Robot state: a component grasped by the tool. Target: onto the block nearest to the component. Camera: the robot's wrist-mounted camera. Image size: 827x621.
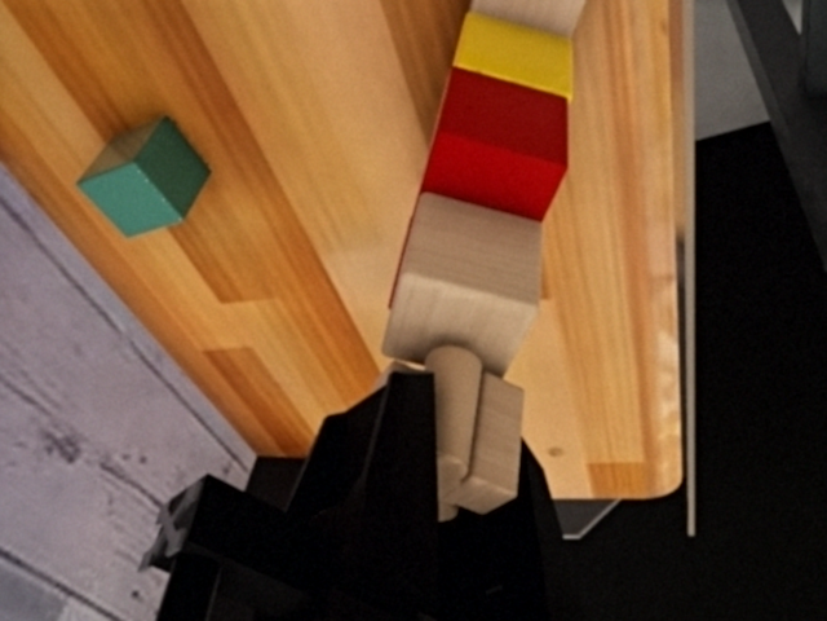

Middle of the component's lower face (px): x=449, y=383
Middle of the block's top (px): x=454, y=336
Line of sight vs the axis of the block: 51°
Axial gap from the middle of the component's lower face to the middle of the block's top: 3 mm
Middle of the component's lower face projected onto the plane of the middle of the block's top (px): x=450, y=372
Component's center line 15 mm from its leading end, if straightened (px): x=441, y=440
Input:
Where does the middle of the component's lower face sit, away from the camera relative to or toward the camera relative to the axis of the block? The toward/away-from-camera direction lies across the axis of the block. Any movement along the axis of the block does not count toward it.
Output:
Away
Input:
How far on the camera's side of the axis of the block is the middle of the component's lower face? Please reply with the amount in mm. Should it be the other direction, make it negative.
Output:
-13
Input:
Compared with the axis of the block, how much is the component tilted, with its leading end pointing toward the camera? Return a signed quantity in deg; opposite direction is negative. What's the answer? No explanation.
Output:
2
